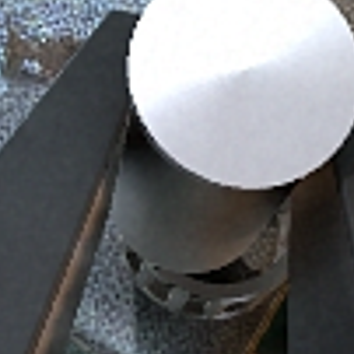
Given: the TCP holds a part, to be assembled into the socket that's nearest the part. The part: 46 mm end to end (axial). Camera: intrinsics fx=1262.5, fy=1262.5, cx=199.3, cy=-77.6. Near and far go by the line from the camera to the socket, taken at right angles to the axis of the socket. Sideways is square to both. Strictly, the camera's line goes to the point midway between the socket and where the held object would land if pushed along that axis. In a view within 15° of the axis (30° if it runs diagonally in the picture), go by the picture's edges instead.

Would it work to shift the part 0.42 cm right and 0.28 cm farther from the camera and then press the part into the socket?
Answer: Yes. It's already straight, so go ahead.
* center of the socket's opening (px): (220, 203)
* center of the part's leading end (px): (188, 192)
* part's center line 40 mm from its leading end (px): (237, 89)
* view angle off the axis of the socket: 17 degrees
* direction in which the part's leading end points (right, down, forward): [-0.12, 0.44, 0.89]
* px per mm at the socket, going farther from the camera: 7.6
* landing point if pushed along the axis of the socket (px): (181, 205)
